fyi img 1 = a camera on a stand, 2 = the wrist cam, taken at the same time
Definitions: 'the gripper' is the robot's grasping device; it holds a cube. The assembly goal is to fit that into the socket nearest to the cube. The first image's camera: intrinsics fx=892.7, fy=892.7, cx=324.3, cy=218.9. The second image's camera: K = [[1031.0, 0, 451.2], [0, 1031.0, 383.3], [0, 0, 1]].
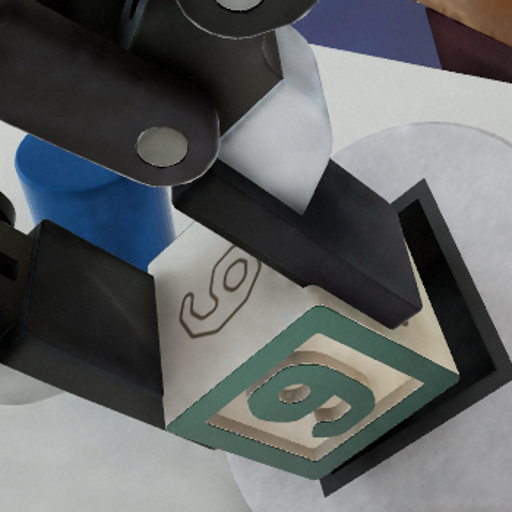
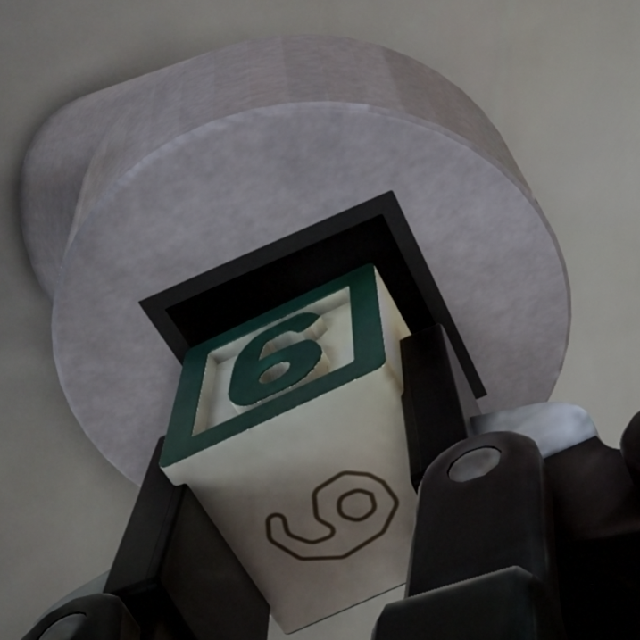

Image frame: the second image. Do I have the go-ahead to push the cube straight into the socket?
Not yet. Swing the cube's tail end 3° right and 7° away from the camera, pivoting on its leading end. Roll it 2° clockwise, as seen from its tail end. Move the cube 3.9 mm towards the camera. Then slide it straight in.
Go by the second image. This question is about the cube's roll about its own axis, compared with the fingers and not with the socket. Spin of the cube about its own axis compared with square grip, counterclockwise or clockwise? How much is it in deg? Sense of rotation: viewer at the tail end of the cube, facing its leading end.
counterclockwise, 2°
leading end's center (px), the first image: (361, 351)
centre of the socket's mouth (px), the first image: (375, 333)
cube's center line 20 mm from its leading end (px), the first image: (272, 308)
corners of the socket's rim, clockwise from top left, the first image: (279, 304), (417, 198), (496, 370), (332, 475)
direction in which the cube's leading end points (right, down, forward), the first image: [0.68, 0.41, 0.62]
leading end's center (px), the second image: (328, 388)
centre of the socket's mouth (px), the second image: (323, 351)
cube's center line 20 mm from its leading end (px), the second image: (330, 464)
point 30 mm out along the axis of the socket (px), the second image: (342, 486)
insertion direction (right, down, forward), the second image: [-0.18, -0.58, 0.79]
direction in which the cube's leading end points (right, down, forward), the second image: [-0.12, -0.49, 0.86]
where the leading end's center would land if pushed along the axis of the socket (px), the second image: (325, 373)
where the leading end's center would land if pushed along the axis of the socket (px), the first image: (376, 356)
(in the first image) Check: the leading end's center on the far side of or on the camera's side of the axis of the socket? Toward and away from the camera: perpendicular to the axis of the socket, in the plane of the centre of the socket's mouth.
camera's side
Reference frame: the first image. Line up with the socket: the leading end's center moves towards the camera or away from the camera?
away
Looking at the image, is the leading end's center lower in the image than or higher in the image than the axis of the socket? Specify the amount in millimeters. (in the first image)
lower, 3.5 mm
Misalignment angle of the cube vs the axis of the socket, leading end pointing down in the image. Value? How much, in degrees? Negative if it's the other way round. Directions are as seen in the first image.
5
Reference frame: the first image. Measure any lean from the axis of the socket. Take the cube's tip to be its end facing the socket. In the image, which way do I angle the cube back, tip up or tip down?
Tip up
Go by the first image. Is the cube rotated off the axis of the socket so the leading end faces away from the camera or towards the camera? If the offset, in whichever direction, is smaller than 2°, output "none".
towards
